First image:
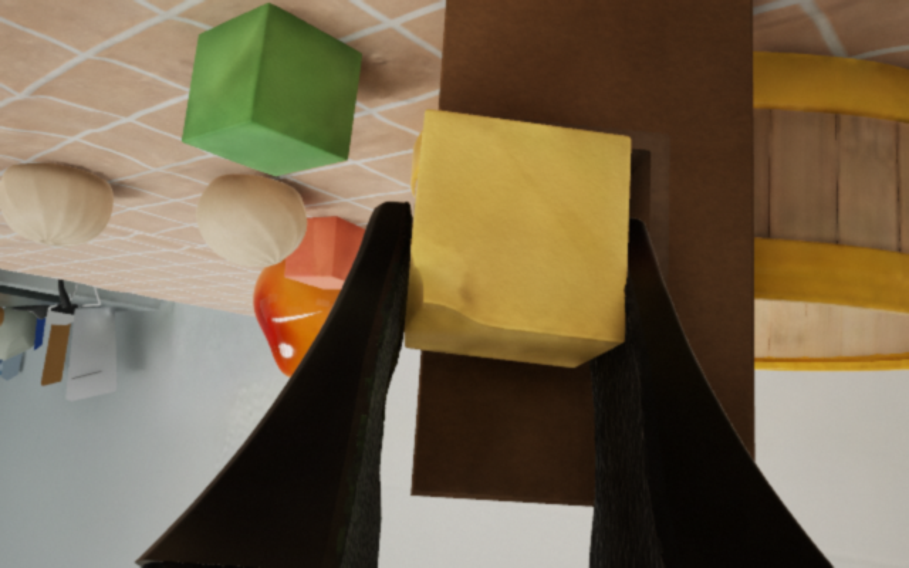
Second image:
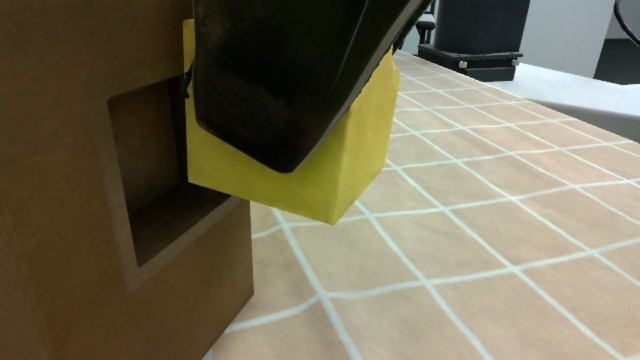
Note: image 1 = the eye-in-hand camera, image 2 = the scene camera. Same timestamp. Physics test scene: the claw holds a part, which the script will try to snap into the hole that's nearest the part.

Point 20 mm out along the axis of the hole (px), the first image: x=583, y=198
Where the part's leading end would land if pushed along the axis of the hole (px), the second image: x=214, y=88
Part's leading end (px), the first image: x=496, y=274
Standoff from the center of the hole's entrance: 5 mm
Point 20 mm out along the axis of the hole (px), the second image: x=262, y=175

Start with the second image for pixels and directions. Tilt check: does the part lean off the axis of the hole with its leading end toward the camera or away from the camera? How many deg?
Away, 0.4°

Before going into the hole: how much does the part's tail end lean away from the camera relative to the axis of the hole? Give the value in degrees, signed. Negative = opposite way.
-0.4
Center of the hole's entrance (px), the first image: x=563, y=225
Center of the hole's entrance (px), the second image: x=183, y=158
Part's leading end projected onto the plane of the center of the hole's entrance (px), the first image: x=494, y=278

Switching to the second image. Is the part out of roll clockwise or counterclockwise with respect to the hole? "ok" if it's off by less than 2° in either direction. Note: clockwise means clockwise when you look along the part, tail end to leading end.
ok
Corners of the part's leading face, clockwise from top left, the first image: x=420, y=183, x=583, y=201, x=575, y=368, x=403, y=351
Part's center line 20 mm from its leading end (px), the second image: x=308, y=109
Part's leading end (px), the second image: x=231, y=91
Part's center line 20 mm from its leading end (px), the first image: x=512, y=246

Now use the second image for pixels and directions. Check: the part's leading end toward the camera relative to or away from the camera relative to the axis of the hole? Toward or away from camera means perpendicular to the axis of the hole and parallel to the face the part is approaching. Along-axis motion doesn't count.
Away

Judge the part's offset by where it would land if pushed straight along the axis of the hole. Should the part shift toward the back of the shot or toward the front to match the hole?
Toward the front

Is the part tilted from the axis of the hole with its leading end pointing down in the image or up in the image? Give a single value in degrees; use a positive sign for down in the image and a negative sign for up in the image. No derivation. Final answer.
-4.3
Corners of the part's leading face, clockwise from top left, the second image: x=181, y=19, x=271, y=7, x=265, y=138, x=186, y=185
